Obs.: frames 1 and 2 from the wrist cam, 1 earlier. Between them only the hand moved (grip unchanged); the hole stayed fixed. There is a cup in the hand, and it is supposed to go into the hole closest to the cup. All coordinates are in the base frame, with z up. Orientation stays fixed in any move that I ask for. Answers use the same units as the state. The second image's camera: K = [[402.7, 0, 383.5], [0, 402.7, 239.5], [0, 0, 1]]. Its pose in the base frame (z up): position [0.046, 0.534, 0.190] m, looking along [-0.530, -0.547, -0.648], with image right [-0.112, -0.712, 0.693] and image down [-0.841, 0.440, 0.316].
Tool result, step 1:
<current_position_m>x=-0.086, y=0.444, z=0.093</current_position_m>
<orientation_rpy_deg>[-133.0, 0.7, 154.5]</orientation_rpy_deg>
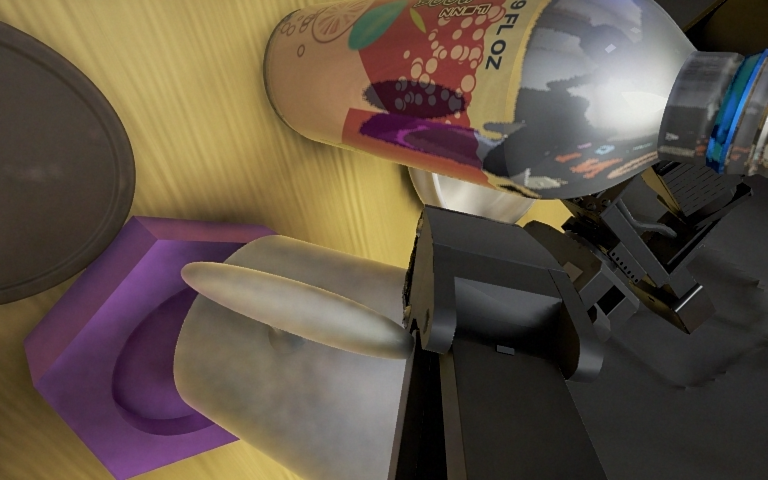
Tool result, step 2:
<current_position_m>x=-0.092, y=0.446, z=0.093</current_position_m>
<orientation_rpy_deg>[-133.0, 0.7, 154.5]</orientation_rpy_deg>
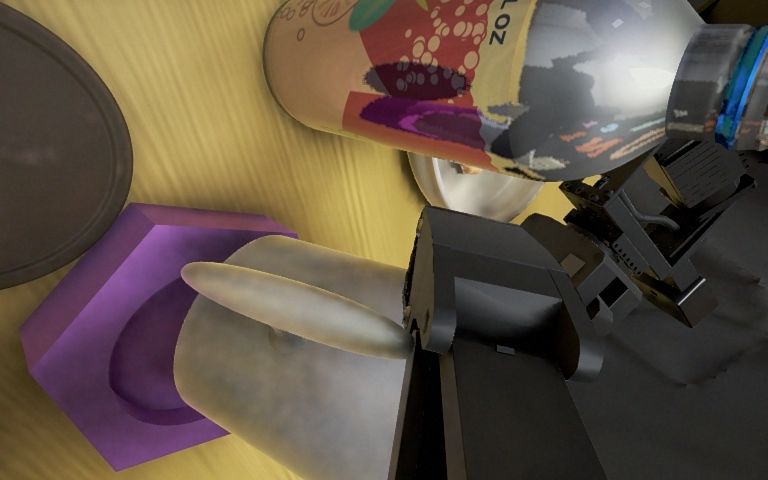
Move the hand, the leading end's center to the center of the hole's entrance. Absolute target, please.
x=-0.106, y=0.461, z=0.078
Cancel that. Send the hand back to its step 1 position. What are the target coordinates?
x=-0.086, y=0.444, z=0.093
